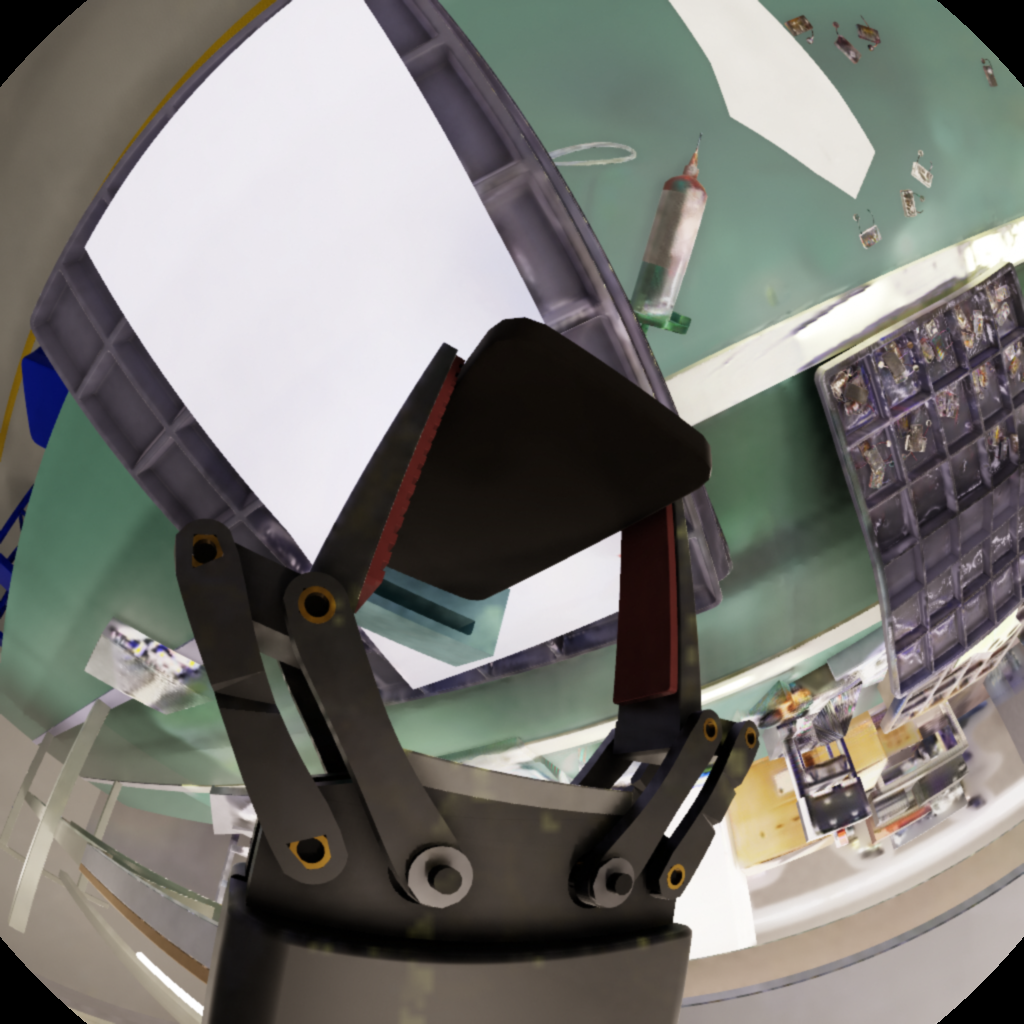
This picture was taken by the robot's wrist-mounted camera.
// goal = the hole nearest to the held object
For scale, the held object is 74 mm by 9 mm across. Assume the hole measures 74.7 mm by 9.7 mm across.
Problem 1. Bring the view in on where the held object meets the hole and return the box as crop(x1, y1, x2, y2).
crop(240, 300, 660, 720)
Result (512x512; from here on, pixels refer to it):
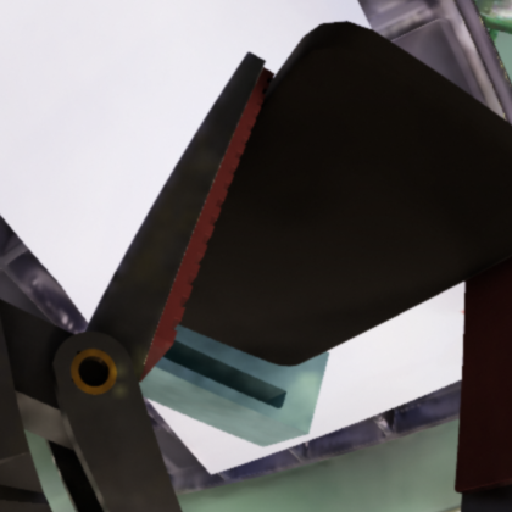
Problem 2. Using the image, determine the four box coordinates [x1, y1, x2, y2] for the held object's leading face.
[140, 291, 283, 367]
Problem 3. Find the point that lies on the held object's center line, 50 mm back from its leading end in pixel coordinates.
(262, 291)
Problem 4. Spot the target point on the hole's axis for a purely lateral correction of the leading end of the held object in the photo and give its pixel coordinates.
(226, 358)
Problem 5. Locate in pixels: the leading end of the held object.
(214, 330)
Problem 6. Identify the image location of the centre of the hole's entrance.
(211, 368)
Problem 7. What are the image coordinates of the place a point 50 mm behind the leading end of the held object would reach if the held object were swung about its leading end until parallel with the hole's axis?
(262, 287)
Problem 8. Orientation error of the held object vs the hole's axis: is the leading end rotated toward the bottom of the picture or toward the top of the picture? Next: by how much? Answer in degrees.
up, 1°
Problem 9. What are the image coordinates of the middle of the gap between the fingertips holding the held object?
(386, 153)
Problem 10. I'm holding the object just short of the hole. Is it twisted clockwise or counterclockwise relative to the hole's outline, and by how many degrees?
Counterclockwise, 3 degrees.
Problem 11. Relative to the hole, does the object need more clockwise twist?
Yes.
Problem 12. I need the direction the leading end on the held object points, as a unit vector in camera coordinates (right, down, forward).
[-0.50, 0.38, 0.78]
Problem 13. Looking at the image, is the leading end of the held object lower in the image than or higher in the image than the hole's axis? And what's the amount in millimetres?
higher, 10.8 mm
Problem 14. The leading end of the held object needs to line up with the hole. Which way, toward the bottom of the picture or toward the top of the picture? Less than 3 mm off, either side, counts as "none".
down
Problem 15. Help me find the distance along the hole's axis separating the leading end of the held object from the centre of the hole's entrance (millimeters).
18.9 mm
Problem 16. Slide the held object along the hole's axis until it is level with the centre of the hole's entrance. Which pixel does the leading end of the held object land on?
(200, 343)
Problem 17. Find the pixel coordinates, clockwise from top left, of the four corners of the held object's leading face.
(147, 291), (283, 349), (279, 367), (140, 309)
